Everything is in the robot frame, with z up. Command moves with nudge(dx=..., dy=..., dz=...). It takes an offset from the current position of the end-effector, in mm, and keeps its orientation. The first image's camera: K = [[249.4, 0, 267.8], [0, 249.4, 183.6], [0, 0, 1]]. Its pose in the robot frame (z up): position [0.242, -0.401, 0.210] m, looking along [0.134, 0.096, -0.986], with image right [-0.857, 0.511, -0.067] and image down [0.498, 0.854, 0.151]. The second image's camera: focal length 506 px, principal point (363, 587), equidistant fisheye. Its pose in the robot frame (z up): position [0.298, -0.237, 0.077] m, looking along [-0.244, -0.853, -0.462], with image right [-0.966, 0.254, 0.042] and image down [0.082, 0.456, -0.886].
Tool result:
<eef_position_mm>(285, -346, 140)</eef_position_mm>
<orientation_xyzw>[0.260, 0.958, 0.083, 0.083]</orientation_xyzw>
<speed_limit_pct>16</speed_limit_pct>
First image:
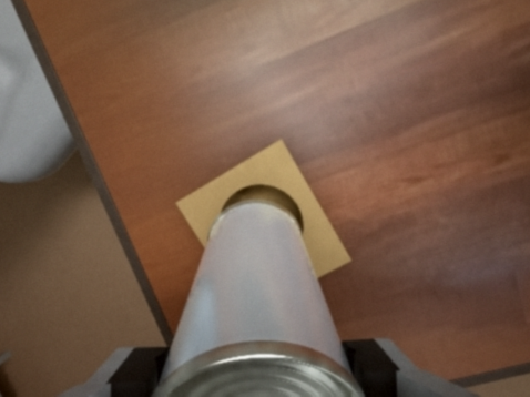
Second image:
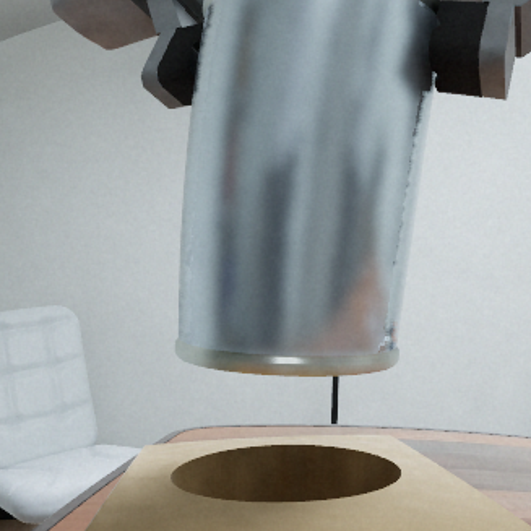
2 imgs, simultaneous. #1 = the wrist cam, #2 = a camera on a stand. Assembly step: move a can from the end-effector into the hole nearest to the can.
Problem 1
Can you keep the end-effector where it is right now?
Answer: nudge(dx=0, dy=0, dz=0)

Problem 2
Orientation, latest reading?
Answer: [0.260, 0.958, 0.083, 0.083]
